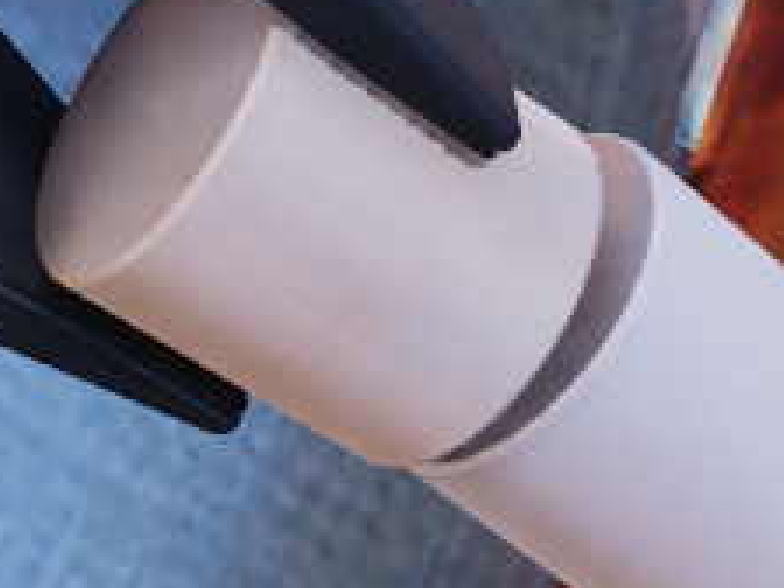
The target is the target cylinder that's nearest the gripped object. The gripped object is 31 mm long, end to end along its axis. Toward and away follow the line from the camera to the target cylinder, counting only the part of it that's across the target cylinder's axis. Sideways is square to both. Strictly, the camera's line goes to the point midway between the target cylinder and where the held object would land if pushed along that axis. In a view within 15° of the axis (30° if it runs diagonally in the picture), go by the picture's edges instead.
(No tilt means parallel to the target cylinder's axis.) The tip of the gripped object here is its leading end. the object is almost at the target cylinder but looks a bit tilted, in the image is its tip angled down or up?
its tip is angled up.
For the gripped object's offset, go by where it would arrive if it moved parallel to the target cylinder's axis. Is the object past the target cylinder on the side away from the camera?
No
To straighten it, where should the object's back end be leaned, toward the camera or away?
It should be leaned toward the camera.
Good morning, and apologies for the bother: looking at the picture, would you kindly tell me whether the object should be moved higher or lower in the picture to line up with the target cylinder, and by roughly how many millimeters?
Higher, by 2 mm
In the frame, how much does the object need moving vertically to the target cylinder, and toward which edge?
2 mm, toward the top edge
